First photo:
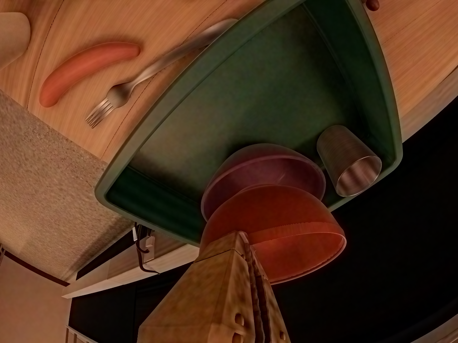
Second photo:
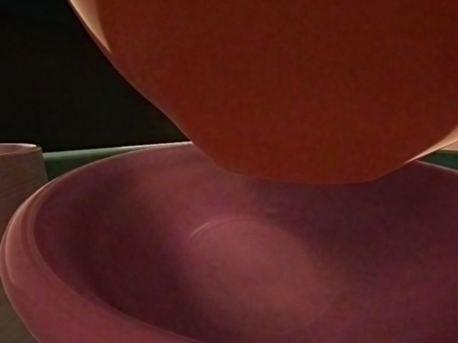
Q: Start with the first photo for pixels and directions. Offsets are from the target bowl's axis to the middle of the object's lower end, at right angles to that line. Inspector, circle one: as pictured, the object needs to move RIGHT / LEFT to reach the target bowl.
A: Right
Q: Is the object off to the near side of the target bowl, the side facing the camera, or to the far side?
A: near
